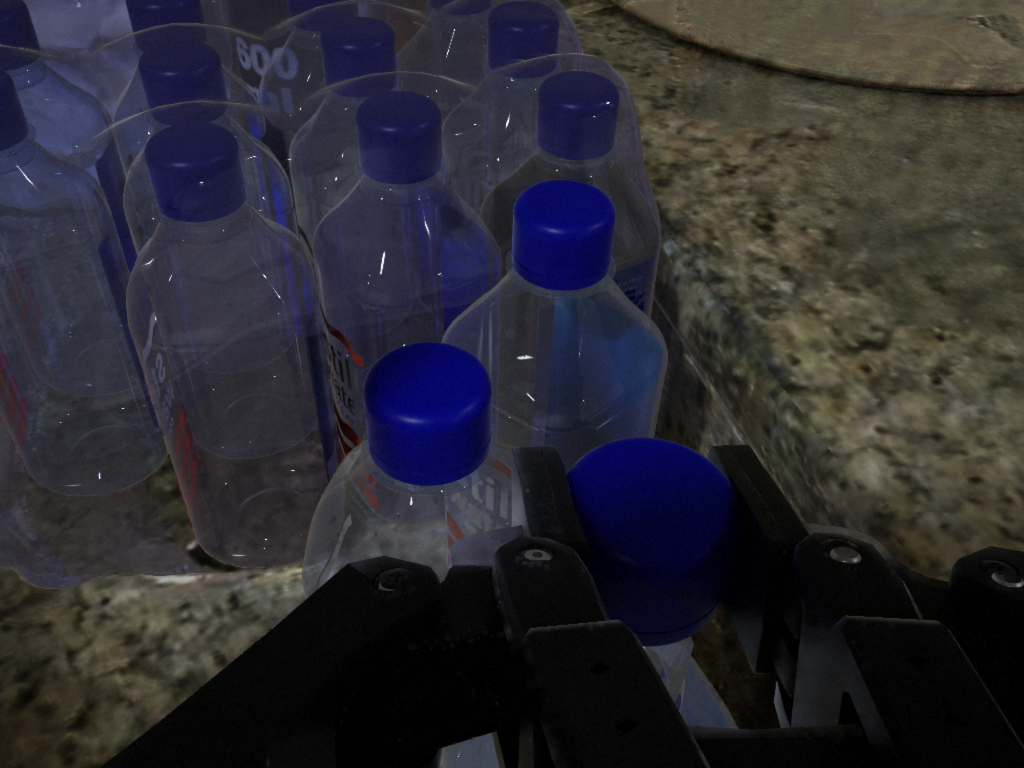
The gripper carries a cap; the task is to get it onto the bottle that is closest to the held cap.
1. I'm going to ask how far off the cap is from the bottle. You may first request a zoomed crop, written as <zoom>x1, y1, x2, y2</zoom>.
<zoom>450, 408, 810, 768</zoom>
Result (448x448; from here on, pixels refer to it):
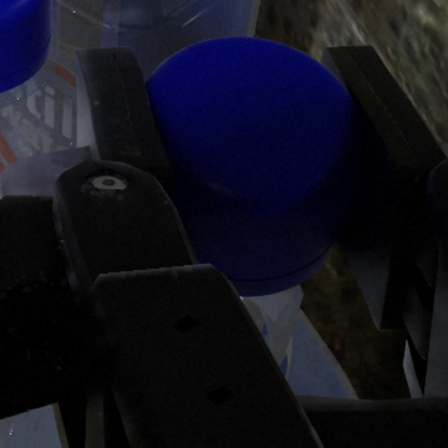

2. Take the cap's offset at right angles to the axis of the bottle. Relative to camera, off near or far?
Far

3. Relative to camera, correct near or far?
Near

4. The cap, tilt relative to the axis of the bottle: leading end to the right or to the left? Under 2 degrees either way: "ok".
ok
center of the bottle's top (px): (218, 278)
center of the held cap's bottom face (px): (232, 204)
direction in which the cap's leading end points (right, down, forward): [-0.03, 0.73, 0.68]
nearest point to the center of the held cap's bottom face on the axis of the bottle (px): (229, 223)
